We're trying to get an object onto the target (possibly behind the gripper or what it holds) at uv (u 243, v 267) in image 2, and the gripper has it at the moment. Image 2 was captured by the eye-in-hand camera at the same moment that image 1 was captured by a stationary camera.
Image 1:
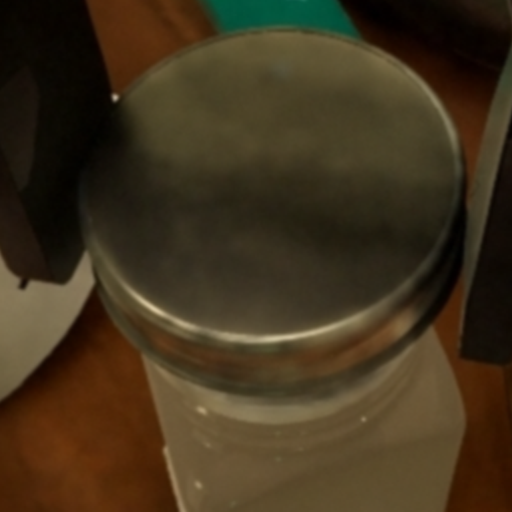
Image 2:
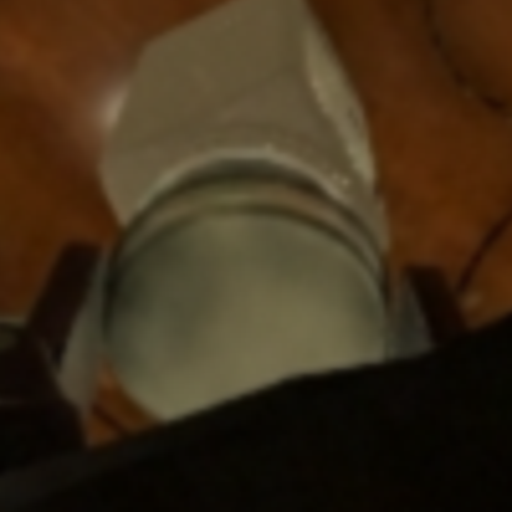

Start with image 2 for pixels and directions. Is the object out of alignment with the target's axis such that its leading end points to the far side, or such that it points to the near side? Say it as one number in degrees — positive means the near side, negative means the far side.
2.4
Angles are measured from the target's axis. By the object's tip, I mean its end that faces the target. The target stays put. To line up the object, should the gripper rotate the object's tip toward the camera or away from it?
Rotate the tip 2.4° away from the camera.
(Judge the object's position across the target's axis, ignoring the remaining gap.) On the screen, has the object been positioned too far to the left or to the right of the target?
It has been positioned too far to the right.
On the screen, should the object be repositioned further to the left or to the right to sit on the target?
It should be repositioned further to the left.
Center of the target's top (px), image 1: (280, 265)
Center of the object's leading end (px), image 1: (279, 223)
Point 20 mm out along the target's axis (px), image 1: (269, 171)
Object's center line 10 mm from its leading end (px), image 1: (272, 175)
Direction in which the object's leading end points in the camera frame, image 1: [0.02, 0.50, 0.86]
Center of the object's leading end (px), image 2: (247, 298)
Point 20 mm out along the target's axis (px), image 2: (242, 327)
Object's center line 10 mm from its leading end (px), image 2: (245, 332)
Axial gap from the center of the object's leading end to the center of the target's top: 10.3 mm
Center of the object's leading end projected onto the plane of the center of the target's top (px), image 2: (247, 269)
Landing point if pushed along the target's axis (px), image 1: (284, 268)
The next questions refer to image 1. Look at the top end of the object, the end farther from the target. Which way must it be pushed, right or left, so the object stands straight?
Right
